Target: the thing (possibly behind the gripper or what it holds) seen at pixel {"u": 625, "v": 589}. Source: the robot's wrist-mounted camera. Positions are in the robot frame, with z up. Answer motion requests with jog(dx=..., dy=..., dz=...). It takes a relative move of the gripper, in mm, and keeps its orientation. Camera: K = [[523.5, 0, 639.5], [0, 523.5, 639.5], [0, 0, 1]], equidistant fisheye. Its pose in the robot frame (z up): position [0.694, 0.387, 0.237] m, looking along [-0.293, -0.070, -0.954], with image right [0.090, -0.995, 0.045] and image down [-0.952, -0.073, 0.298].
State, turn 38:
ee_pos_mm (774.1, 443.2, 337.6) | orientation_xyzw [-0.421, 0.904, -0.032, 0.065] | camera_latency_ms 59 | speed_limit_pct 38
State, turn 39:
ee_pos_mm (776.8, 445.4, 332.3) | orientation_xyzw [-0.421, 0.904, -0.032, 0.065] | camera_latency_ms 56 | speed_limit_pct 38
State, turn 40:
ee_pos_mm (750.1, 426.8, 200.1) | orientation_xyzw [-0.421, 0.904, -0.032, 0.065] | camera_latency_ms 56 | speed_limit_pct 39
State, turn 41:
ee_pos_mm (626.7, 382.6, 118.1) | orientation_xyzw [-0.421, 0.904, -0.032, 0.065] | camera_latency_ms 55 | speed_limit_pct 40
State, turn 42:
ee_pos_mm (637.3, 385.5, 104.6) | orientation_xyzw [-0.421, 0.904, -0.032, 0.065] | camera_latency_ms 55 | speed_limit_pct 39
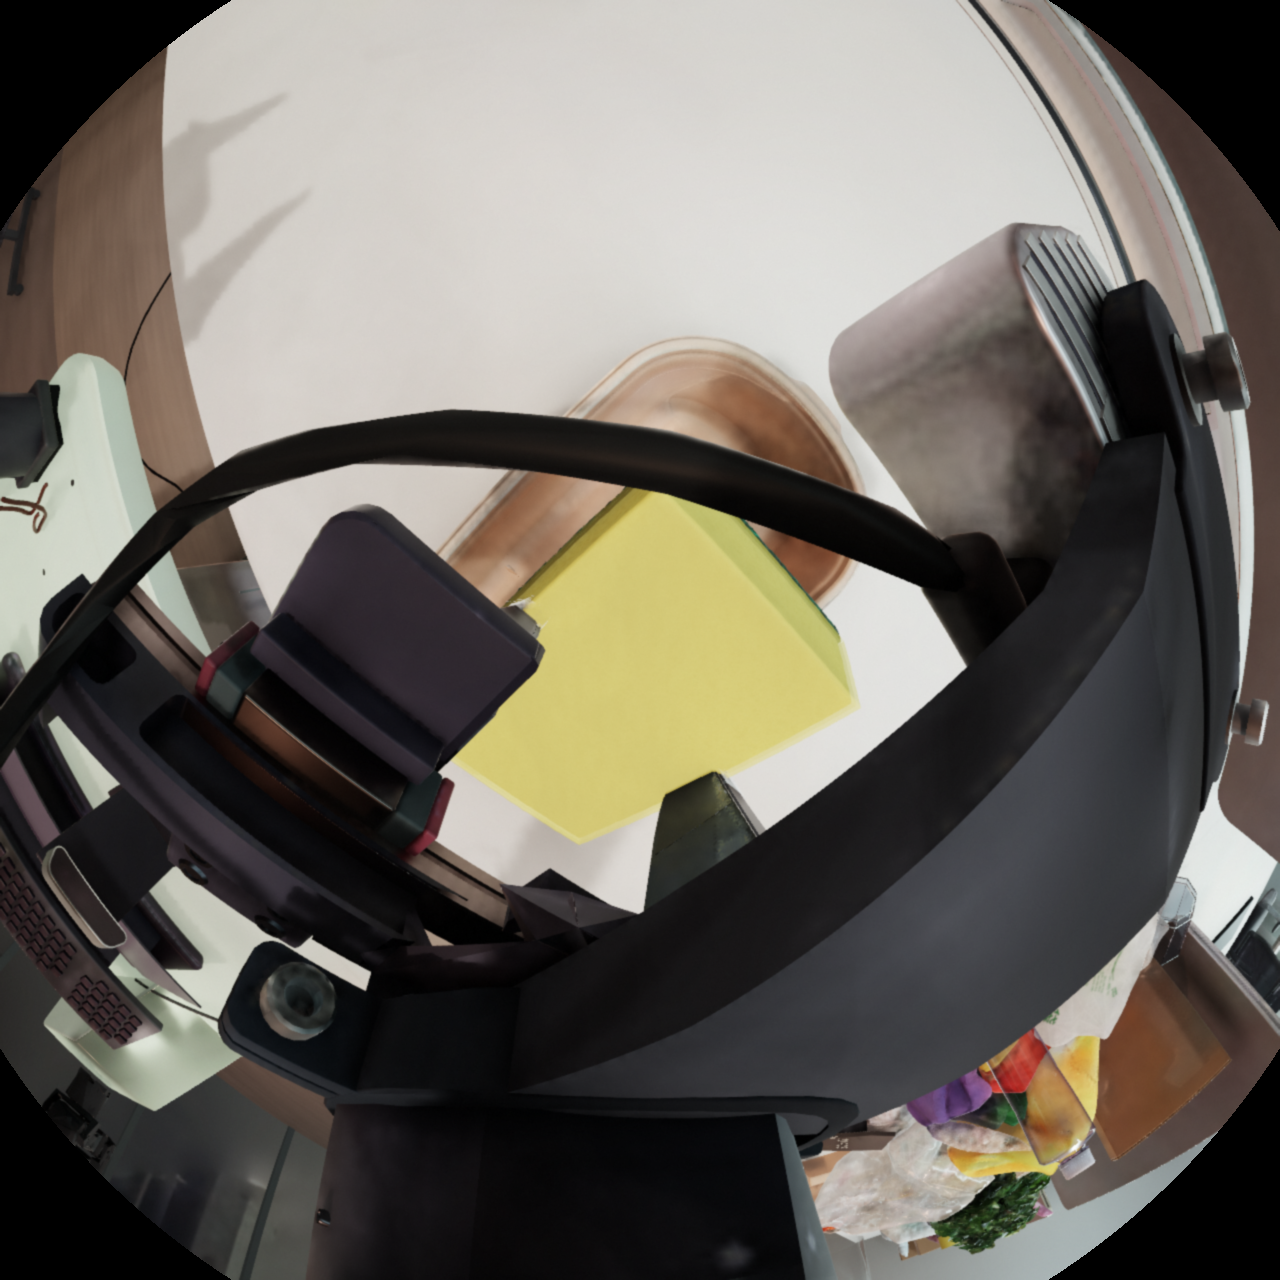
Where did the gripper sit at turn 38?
(774.1, 443.2, 337.6)
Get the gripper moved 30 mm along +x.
jog(dx=30.0, dy=0.0, dz=0.0)
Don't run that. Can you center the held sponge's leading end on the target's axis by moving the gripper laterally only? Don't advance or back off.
jog(dx=10.6, dy=0.3, dz=0.0)
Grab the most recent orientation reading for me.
[-0.421, 0.904, -0.032, 0.065]
